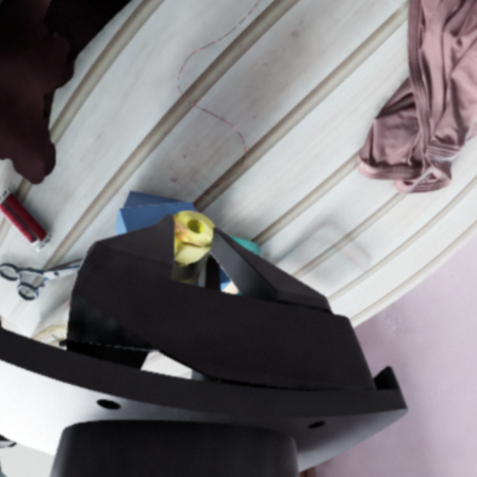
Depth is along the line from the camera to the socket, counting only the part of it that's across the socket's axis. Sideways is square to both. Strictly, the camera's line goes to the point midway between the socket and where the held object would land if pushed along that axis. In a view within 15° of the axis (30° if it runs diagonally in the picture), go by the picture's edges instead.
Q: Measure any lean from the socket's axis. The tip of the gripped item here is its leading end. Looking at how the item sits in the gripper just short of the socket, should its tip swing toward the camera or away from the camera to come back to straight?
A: Its tip should swing 4.6° away from the camera.
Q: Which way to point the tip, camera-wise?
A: Away from the camera.
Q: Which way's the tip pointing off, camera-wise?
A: Toward the camera.
